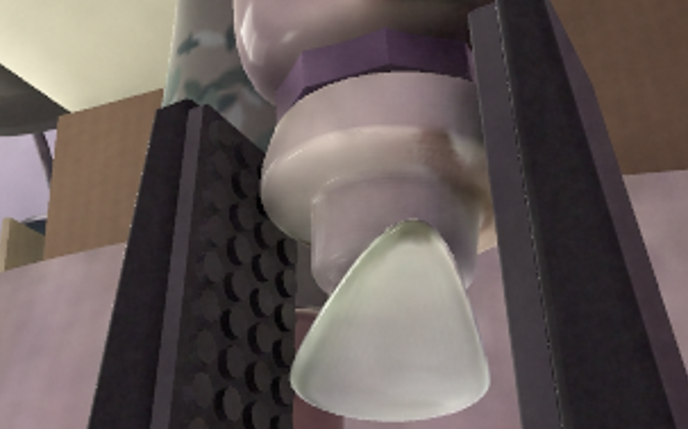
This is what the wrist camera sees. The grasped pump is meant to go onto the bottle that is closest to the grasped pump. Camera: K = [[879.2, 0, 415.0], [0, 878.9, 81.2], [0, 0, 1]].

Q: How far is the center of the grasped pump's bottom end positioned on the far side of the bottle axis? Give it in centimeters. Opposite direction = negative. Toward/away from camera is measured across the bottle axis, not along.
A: -0.21

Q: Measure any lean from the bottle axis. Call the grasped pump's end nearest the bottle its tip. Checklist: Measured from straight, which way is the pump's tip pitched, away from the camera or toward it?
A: The tip is pitched 10° away from the camera.

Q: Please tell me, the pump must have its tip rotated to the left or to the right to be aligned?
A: To the left.
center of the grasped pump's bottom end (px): (405, 149)
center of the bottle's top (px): (387, 121)
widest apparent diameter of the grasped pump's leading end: 267 px
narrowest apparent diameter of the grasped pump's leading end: 151 px
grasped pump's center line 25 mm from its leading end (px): (403, 357)
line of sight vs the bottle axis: 63°
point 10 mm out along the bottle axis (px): (393, 197)
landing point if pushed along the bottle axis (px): (402, 112)
